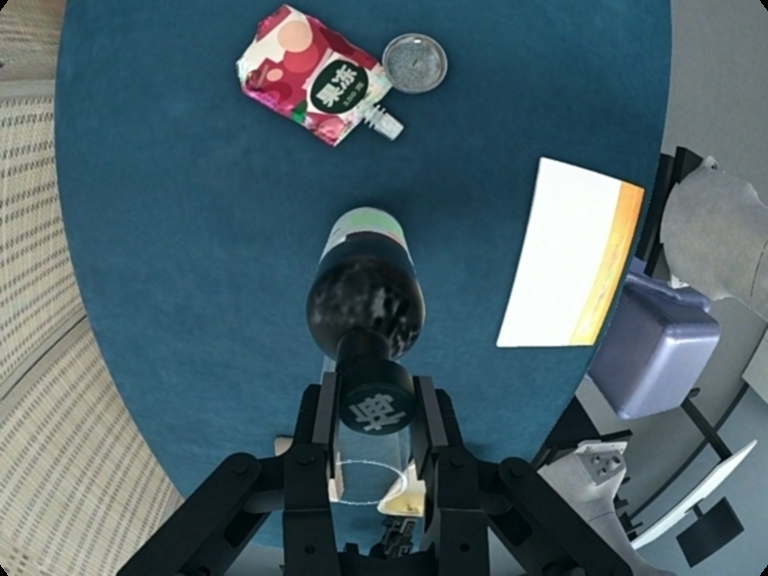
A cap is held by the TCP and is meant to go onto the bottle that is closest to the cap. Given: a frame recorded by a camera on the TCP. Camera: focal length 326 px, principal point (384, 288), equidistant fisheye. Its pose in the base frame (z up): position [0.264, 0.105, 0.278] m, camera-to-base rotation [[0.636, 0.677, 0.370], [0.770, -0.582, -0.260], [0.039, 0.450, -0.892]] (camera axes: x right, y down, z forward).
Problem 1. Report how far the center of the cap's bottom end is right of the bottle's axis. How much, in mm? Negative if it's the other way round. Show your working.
Leading end at (376, 386), bottle at (363, 375)
Gap along the axis ≈ 5.0 mm
Pushed straight on, it lands at (376, 378)
Its miss has a component of 12.5 px right
Scale that way ≈ 2.4 px/mm
Offset = 12.5 / 2.4 = 5.2 mm
Final answer: 5.2
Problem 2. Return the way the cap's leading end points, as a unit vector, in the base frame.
[0.02, -0.02, -1.00]
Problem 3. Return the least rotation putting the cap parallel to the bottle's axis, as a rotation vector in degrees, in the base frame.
[1, 1, 0]
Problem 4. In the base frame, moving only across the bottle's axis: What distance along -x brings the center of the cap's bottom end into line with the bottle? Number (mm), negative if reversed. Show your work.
Move right ≈ -5.2 mm, along [0.65, 0.76, 0.00]
Move farther from the camera ≈ -1.5 mm, along [0.76, -0.65, 0.00]
x: -5.2 × 0.65 + -1.5 × 0.76 = -4.5 mm
Final answer: 4.5
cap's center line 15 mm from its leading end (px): (377, 413)
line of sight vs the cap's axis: 43°
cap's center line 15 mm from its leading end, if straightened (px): (377, 414)
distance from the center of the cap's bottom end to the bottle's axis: 5.4 mm
